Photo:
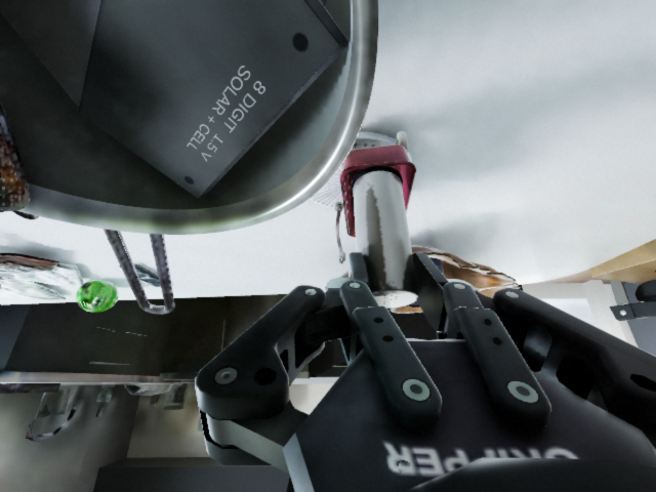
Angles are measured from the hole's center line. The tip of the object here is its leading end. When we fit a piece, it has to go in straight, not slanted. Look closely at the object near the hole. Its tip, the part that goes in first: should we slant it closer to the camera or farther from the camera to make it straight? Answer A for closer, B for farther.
A
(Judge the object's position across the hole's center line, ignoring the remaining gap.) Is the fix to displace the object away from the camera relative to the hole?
Yes
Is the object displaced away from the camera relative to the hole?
No
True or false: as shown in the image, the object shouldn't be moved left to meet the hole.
False
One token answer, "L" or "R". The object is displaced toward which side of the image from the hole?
R
